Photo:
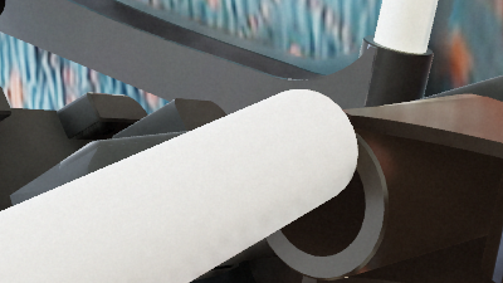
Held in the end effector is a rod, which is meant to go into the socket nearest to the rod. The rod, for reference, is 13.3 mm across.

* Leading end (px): (304, 146)
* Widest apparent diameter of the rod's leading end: 116 px
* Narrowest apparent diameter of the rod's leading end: 101 px
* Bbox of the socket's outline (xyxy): [271, 141, 365, 256]
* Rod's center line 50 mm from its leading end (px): (55, 272)
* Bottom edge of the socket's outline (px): (328, 256)
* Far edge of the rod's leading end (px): (255, 157)
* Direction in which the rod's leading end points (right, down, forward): [0.40, -0.21, 0.89]
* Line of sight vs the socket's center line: 37 deg
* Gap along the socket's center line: 3 mm
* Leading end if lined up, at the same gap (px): (300, 202)
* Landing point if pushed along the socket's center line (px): (321, 143)

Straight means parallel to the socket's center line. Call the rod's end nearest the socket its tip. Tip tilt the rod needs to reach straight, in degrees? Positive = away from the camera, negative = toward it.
-9°

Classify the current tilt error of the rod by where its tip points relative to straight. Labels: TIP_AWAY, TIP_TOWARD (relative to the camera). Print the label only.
TIP_AWAY

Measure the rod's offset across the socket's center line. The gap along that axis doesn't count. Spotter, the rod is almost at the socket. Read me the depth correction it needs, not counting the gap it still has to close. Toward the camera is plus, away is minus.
-2 mm

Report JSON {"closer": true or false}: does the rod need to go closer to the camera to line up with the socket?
{"closer": false}

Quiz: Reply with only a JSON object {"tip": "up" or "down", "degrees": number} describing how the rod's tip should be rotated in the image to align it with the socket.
{"tip": "down", "degrees": 9}

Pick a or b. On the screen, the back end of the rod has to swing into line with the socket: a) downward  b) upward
b

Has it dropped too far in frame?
No
